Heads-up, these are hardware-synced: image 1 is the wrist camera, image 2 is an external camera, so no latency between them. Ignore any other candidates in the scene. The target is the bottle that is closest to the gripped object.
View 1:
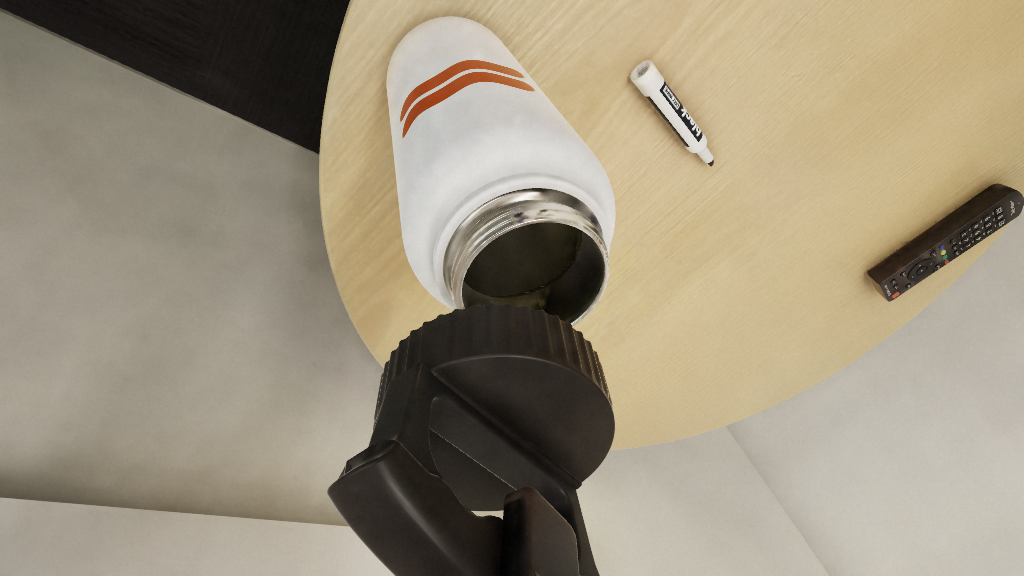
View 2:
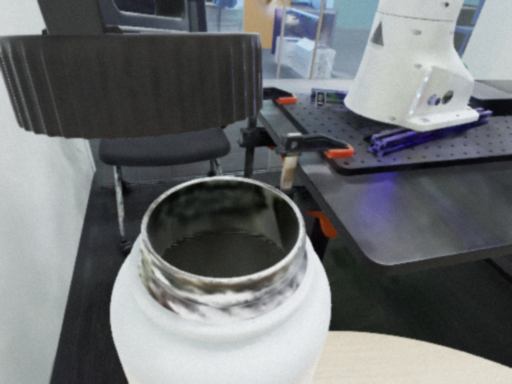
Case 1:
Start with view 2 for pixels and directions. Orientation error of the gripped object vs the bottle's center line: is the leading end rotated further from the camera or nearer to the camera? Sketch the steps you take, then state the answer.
If it were straight, the gripped object would be seen about 70° from end-on
It's seen about 80° from end-on
Its rear end leans 80 - 70 = 10° further from the camera, so its leading end points nearer to the camera
=> nearer

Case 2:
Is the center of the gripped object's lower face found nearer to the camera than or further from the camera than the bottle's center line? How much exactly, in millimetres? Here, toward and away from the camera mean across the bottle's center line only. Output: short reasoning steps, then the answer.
View 2: leading end at (151, 108), bottle at (225, 217)
View 1: leading end at (493, 390), bottle at (535, 287)
Let g be the gap along the axis, d the offset away from view 2's camera, and s the offset to the right in view 2
s ≈ -21.6 mm
In view 2 it looks 33.8 mm out along the axis: 0.77 g + 0.63 d + 0.08 s = 33.8
In view 1 it looks 24.8 mm out along the axis: 0.67 g - 0.64 d - 0.38 s = 24.8
Solving: g = 36.3 mm, d = 12.1 mm
=> further, 12.1 mm

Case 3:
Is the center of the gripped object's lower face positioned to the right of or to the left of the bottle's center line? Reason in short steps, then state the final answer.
Leading end at (151, 108), bottle at (225, 217)
Gap along the axis ≈ 36.3 mm
Pushed straight on, it lands at (163, 202)
Its miss has a component of 60.2 px to the left
Scale that way ≈ 2.78 px/mm
Offset = 60.2 / 2.78 = 21.7 mm
=> left

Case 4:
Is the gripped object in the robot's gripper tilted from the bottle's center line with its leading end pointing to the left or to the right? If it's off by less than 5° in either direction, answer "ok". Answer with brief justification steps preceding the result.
Leading end at (151, 108)
20 mm back along its center line: (140, 36)
If it were straight, that would be at (142, 37)
The difference has a component of 3.3 px to the left
At about 3.77 px/mm, that's 3.3 / 3.77 = 0.9 mm
Its rear end leans asin(0.9 / 20) = 3° that way, so its leading end points to the right
=> ok
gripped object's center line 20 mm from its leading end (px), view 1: (495, 443)
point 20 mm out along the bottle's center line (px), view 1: (550, 323)
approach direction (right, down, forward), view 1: [-0.22, -0.62, 0.76]
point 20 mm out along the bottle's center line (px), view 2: (225, 169)
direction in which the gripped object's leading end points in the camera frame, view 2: [0.01, 0.90, 0.44]
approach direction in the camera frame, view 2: [-0.06, 0.82, 0.57]
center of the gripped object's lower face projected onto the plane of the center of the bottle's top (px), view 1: (474, 314)

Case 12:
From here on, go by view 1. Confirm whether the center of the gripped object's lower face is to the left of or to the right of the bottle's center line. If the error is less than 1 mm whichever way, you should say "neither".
left

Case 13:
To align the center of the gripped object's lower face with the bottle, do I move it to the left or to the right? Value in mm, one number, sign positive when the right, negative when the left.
24.5
